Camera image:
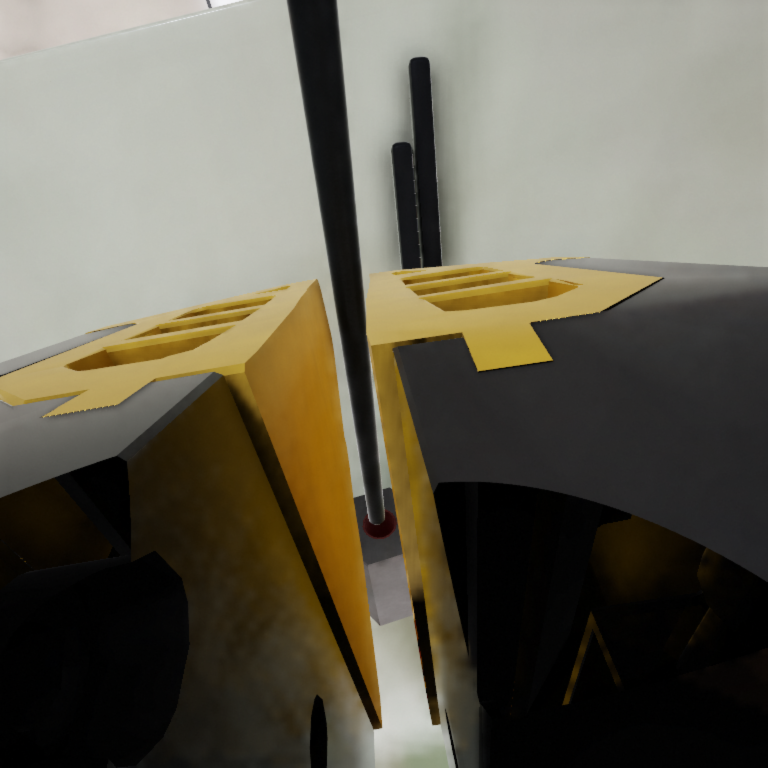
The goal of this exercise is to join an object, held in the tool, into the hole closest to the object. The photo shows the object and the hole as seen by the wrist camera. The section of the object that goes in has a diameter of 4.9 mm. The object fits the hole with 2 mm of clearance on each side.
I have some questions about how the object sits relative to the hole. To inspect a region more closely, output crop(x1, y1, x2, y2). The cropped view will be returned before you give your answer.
crop(280, 400, 460, 580)
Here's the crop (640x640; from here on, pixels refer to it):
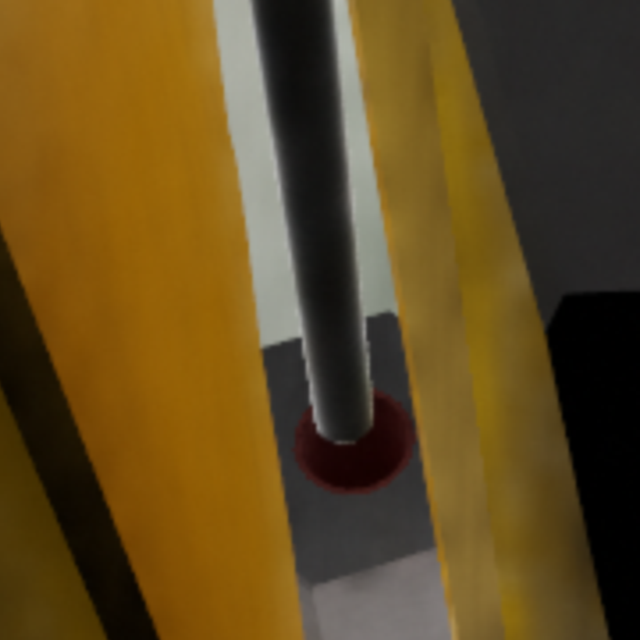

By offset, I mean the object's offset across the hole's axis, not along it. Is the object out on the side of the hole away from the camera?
No

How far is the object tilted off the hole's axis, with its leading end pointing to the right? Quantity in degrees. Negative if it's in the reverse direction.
-1.1

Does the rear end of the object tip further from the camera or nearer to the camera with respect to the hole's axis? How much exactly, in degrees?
4.7° further

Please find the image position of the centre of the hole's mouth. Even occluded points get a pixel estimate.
(353, 439)

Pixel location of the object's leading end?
(345, 428)

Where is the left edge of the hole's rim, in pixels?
(299, 448)

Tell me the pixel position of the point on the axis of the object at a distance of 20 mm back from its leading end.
(323, 249)

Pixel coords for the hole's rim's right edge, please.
(407, 430)

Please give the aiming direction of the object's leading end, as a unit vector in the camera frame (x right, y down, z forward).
[0.07, 0.79, 0.61]

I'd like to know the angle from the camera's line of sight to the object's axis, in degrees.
36.5

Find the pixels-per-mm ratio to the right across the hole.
12.2

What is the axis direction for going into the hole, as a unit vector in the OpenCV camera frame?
[0.08, 0.73, 0.68]

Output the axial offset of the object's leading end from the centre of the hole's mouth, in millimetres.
10.2

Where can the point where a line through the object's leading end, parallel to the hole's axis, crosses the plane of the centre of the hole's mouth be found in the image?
(356, 496)
